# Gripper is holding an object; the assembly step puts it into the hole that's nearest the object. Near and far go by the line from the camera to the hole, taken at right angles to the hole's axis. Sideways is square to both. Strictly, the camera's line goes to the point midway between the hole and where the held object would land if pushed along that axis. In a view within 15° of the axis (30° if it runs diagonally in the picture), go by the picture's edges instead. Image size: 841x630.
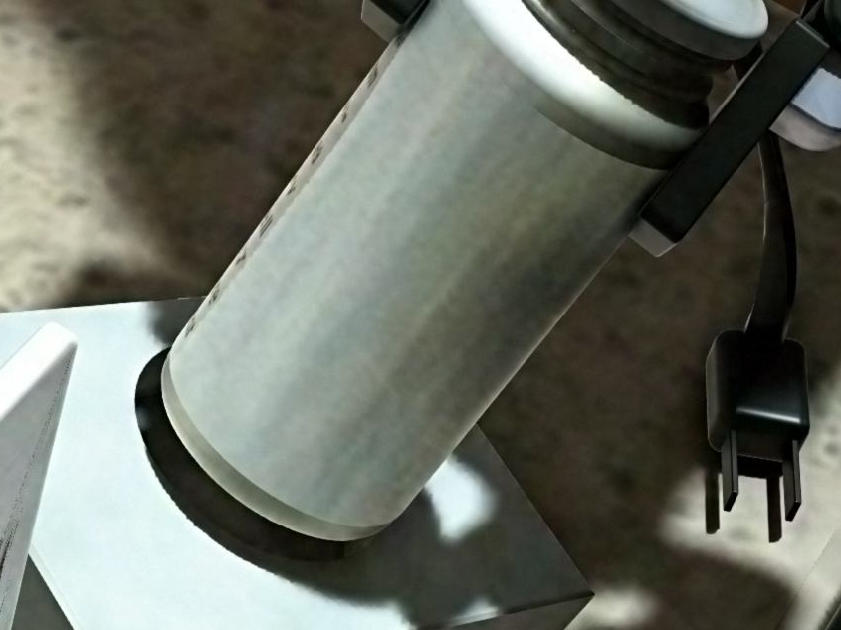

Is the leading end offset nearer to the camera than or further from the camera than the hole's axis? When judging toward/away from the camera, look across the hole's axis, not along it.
nearer
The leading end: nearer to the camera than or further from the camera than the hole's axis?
nearer
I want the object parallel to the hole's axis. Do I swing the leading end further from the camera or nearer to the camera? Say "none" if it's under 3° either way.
further
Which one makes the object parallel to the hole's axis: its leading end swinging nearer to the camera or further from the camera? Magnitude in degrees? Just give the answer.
further, 7°
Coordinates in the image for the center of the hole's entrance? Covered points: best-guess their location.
[262, 448]
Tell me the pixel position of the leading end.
[272, 448]
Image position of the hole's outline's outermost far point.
[312, 383]
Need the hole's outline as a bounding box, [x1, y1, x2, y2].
[134, 341, 385, 561]
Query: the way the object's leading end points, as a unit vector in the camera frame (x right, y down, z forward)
[-0.54, 0.69, 0.49]
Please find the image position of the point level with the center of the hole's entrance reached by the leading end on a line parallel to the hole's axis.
[260, 463]
